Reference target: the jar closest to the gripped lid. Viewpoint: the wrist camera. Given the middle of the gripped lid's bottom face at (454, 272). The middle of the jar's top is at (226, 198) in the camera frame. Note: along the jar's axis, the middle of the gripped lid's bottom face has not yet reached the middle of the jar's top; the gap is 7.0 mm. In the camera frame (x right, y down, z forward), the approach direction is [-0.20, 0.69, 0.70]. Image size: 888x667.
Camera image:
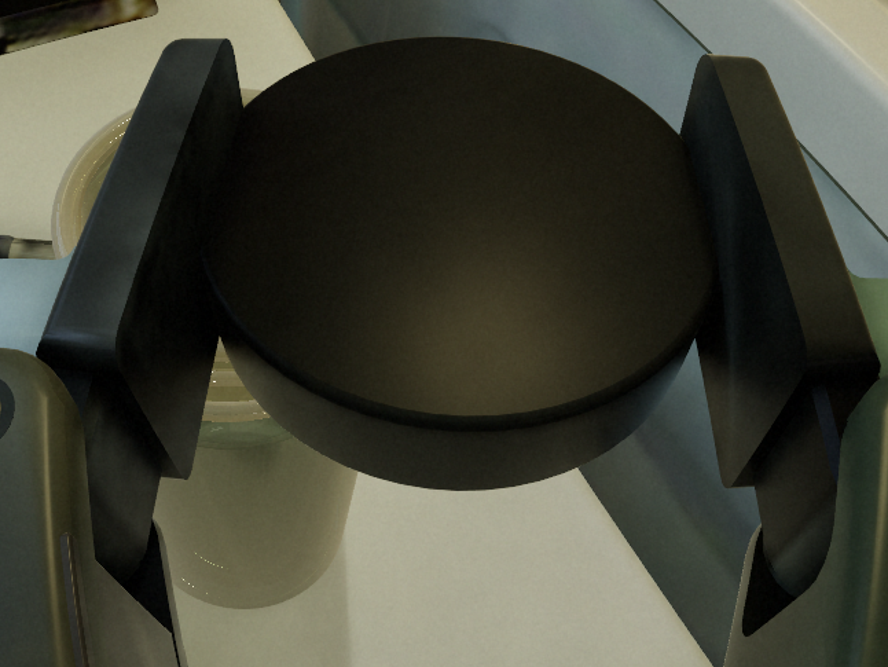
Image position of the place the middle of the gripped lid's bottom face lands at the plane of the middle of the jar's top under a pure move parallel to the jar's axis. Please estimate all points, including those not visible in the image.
(442, 310)
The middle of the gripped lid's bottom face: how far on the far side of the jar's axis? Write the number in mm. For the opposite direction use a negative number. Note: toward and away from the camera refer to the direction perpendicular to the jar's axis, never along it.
-12.8
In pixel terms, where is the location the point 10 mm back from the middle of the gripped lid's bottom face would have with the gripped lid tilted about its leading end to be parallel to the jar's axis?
(473, 210)
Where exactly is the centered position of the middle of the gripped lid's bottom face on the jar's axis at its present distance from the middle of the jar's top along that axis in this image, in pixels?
(225, 157)
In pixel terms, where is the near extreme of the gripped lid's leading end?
(456, 498)
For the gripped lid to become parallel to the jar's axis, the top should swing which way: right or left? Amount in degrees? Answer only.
right, 8°
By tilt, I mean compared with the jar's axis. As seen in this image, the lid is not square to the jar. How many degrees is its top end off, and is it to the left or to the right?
8 degrees, to the left
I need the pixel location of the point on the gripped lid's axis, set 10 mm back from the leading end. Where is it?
(459, 209)
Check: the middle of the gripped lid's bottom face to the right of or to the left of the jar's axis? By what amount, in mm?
right, 26.8 mm
